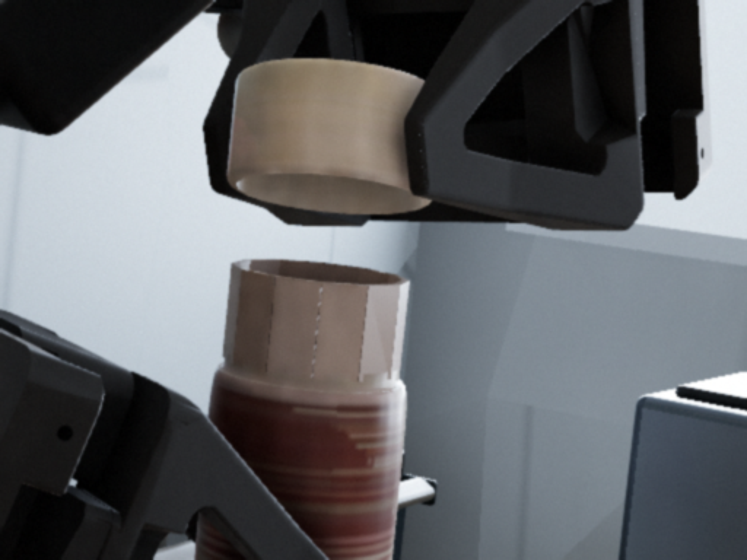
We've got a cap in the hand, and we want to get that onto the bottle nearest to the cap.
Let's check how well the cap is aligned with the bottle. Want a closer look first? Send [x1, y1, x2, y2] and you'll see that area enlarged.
[160, 20, 490, 350]
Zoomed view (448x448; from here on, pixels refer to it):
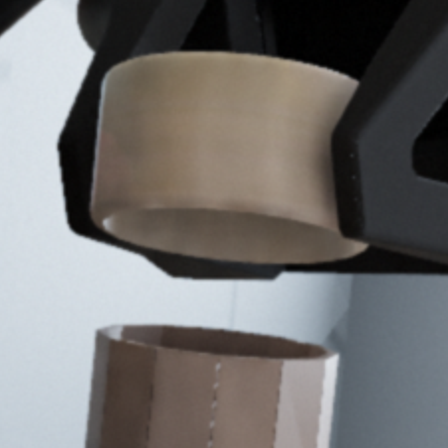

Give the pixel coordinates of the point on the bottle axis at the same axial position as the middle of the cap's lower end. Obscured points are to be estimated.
[227, 237]

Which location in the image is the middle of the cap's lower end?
[229, 237]

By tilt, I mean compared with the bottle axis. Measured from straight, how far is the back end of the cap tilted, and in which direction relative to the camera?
15°, away from the camera

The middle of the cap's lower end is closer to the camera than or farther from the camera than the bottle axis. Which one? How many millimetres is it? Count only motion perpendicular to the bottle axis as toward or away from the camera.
Hard to tell from this view: somewhere between 2.0 mm closer and 9.0 mm farther. A closer look or another angle would help.

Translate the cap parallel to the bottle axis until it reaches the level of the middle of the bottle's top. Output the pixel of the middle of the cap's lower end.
[220, 341]

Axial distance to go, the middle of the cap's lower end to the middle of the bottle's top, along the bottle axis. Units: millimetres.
14.7 mm

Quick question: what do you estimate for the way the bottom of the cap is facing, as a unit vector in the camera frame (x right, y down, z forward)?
[-0.09, 0.99, -0.14]

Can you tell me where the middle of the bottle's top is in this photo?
[217, 340]

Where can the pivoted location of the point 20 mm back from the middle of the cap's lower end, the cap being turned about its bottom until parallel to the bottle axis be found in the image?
[242, 95]

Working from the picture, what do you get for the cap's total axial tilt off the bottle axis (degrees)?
15°

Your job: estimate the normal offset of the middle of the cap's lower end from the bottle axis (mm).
0.4 mm
